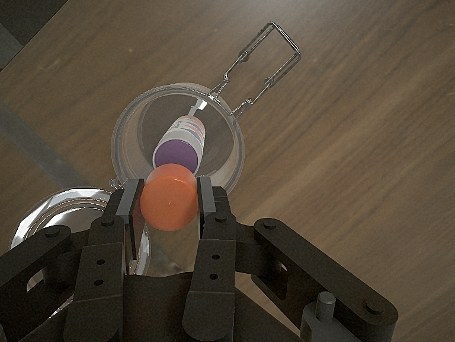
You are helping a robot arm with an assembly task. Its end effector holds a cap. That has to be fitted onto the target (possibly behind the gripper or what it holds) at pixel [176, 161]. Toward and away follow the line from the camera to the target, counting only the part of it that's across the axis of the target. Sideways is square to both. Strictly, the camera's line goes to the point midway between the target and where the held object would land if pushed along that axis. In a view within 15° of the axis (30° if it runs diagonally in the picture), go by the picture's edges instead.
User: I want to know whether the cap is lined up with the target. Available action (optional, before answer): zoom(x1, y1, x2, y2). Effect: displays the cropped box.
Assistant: zoom(120, 120, 260, 260)
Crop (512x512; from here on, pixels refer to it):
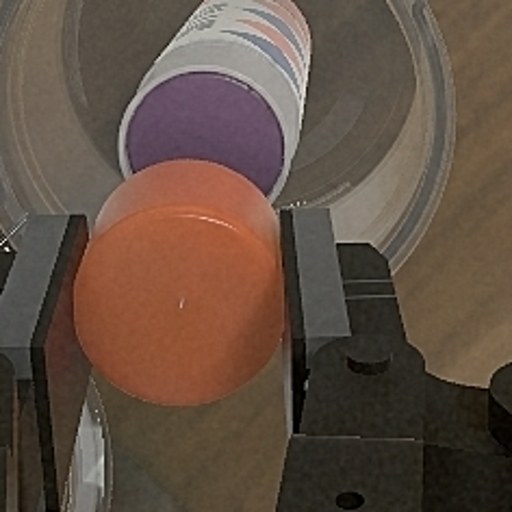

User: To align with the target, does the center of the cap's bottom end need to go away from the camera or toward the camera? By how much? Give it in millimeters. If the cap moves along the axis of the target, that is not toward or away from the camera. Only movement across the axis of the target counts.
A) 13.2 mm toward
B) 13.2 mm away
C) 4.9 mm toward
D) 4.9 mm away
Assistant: A

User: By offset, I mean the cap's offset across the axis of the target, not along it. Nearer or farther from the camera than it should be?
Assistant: farther

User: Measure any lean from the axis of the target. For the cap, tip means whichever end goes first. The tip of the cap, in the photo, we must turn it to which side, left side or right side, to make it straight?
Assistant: right

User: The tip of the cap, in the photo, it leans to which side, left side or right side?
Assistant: left

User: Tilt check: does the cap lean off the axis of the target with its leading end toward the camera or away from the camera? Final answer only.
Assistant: away

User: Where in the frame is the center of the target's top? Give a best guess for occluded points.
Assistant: x=205, y=150

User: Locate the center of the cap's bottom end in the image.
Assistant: x=188, y=252

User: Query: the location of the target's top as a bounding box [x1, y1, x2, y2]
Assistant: [117, 65, 291, 233]

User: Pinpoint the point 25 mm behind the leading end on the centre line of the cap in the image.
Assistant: x=179, y=310

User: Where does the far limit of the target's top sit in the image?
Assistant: x=175, y=228

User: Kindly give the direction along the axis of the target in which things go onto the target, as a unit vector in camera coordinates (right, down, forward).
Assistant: [-0.04, -0.26, 0.97]

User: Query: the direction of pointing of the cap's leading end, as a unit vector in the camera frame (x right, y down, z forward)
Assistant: [-0.10, -0.24, 0.96]

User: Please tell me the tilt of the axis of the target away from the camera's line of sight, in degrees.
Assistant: 15°

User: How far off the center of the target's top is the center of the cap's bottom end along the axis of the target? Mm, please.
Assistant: Unclear from nearly end-on: about 0 to 14 mm. A side view would help.

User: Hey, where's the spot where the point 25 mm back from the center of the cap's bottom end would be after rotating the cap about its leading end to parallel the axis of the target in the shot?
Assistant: x=166, y=313

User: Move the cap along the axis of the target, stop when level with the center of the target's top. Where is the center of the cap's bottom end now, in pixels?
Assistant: x=193, y=238

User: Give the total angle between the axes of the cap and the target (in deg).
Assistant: 4°
